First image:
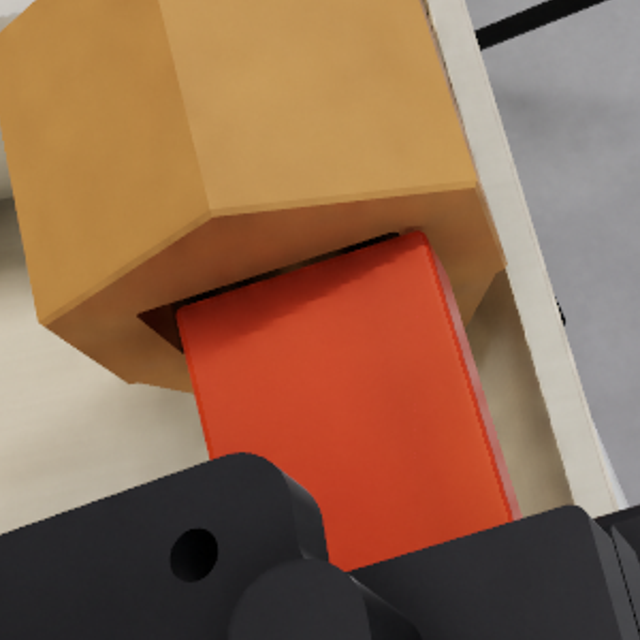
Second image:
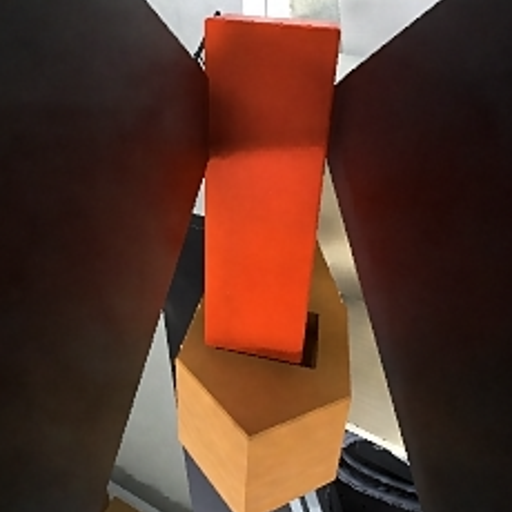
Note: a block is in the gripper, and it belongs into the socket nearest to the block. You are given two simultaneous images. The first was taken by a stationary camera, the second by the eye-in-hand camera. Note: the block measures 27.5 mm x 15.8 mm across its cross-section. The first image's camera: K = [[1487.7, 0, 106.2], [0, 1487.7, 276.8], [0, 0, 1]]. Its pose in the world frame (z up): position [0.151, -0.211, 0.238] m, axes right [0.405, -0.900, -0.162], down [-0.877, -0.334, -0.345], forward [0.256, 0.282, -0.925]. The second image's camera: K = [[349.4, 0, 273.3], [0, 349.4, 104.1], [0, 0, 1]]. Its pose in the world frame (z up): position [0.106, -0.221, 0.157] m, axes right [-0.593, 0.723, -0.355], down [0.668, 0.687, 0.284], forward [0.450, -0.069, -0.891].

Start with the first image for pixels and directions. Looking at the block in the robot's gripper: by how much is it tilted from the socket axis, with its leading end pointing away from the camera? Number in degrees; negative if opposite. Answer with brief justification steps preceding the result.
If it were straight, the block would be seen about 70° from end-on
It's seen about 71° from end-on
Its back end leans 71 - 70 = 1° farther from the camera, so its leading end points closer to the camera
=> -1
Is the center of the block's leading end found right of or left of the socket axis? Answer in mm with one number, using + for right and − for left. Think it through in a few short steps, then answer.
Leading end at [312, 288], socket at [282, 296]
Gap along the axis ≈ 0.6 mm
Pushed straight in, it lands at [311, 284]
Its miss has a component of 30.5 px right
Scale that way ≈ 9.2 px/mm
Offset = 30.5 / 9.2 = 3.3 mm
=> 3.3
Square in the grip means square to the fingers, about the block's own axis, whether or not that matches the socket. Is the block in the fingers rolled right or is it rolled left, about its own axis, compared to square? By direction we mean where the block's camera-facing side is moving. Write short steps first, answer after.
Across its leading end, its midline runs from [194, 326] to [435, 249]
Square in the fingers, that would run from [202, 331] to [429, 243]
So it's rolled about 10° right
=> Right
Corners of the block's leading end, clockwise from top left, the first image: [172, 307], [423, 226], [446, 270], [215, 343]
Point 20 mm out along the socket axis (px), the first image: [327, 470]
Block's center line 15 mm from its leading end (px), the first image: [347, 419]
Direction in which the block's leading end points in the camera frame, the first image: [-0.20, -0.91, 0.36]
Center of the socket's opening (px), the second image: [269, 329]
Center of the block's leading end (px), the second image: [257, 329]
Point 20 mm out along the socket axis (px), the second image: [273, 277]
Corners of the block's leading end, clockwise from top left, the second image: [220, 299], [305, 314], [300, 365], [204, 345]
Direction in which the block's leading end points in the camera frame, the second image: [-0.06, 0.95, 0.32]
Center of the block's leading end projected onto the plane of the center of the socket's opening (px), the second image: [257, 330]
